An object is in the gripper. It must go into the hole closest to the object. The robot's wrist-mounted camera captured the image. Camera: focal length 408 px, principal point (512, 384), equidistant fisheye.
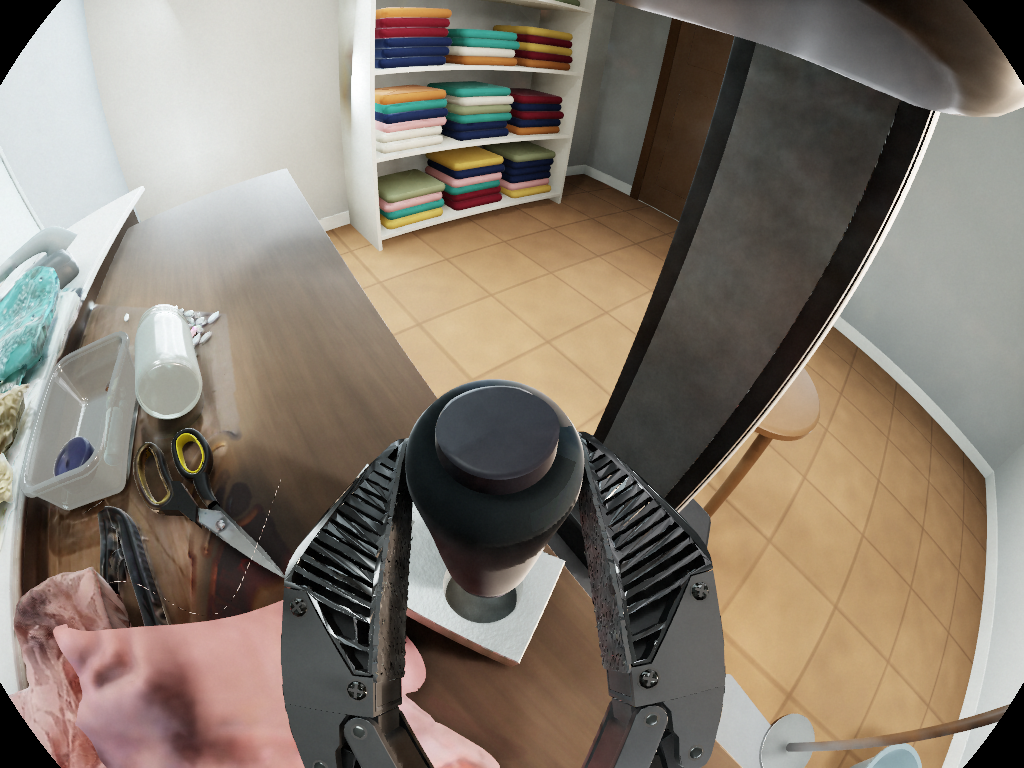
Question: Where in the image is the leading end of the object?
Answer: (487, 564)

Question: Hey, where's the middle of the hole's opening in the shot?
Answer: (483, 585)

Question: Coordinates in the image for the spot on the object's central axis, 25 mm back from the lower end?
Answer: (488, 551)

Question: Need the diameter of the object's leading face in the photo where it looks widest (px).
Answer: 71

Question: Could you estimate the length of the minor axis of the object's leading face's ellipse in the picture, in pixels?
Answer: 66

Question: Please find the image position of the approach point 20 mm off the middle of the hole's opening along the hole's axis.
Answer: (484, 575)

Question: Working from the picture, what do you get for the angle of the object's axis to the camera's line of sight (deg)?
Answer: 14

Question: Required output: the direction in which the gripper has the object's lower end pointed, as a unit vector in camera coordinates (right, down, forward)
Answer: [-0.07, 0.64, 0.77]

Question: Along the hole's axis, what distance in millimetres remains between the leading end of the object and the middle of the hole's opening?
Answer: Unclear when looking along the axis: roughly 0 to 15 mm. A side view would settle it.

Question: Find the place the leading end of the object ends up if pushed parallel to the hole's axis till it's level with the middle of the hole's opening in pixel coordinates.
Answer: (486, 569)

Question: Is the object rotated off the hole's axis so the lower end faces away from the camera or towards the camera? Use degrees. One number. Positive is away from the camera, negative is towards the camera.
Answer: 3

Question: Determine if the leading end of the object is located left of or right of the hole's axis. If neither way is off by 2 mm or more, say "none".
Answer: none

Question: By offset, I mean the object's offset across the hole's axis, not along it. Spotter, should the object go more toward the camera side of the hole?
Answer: Yes

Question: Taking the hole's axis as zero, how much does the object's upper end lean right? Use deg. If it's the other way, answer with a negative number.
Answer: -2

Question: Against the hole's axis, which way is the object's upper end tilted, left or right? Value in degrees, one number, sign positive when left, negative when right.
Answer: 2
